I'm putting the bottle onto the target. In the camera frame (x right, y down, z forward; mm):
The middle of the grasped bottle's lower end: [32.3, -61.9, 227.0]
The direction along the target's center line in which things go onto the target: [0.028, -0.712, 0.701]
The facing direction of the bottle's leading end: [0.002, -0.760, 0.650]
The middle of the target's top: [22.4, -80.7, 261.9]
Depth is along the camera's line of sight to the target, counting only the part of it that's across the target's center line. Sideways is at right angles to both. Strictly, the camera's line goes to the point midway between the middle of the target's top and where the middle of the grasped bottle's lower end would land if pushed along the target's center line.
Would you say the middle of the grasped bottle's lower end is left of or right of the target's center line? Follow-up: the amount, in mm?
Right, 12.7 mm

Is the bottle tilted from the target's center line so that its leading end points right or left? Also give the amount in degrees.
Left, 0.8°

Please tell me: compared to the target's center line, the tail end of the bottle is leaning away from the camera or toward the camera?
Away

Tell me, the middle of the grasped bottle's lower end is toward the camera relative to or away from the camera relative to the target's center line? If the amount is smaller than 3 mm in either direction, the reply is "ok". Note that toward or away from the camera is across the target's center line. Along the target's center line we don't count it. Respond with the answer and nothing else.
Toward
